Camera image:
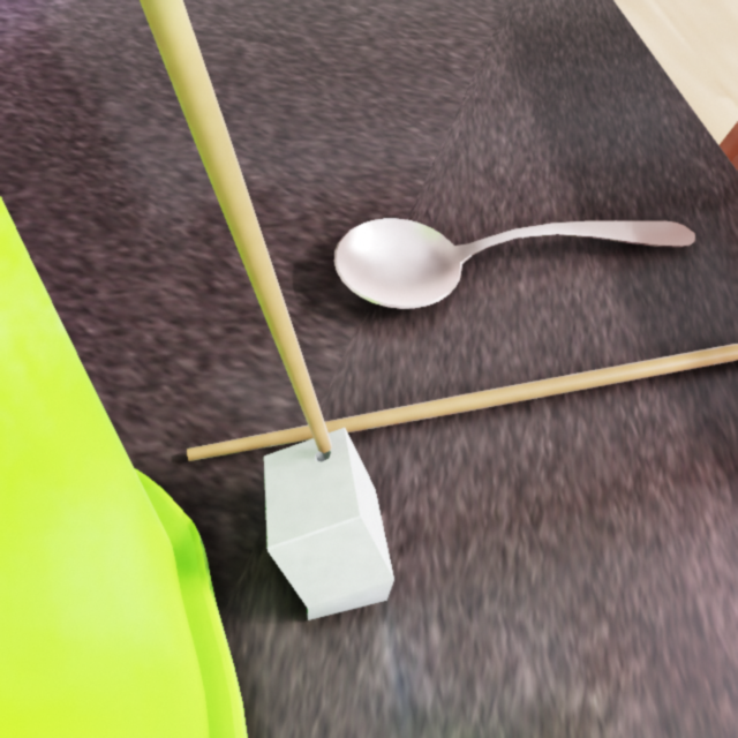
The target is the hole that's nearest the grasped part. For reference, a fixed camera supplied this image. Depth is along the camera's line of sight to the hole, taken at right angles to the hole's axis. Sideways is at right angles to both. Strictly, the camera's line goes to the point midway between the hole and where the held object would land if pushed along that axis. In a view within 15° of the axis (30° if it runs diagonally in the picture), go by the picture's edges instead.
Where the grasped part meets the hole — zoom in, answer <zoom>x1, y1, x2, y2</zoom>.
<zoom>260, 360, 380, 480</zoom>
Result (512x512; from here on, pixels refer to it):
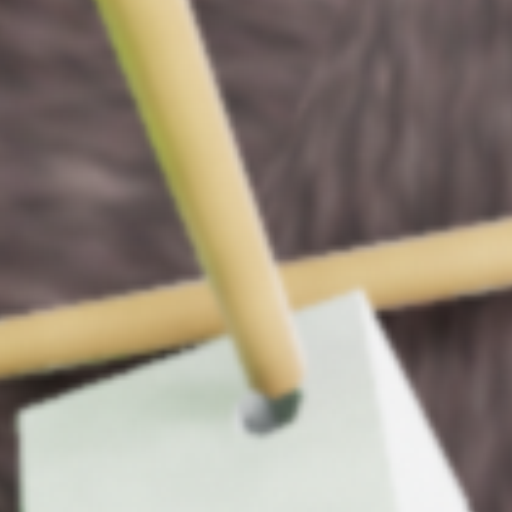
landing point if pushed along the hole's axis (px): [285, 388]
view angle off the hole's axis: 48.3°
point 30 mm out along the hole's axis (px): [108, 108]
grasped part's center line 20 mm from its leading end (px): [215, 205]
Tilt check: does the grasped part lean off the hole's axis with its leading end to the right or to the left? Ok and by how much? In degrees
4.6° left
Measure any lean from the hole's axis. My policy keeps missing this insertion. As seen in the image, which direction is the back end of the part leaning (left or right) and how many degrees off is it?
Right, 4.6 degrees
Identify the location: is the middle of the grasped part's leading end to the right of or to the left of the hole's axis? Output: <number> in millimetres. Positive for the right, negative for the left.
2
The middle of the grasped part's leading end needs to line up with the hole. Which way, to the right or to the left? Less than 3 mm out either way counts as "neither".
neither
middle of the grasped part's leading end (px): [276, 372]
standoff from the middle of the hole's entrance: 2 mm
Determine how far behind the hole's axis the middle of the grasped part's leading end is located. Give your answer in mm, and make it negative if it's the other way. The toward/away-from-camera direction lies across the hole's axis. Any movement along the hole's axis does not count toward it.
1
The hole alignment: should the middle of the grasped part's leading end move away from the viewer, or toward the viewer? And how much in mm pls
1 mm toward
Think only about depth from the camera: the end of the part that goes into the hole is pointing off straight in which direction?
Away from the camera
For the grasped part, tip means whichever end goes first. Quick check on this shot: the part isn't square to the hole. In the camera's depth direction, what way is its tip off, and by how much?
Away from the camera, 12.6°
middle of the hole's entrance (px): [267, 407]
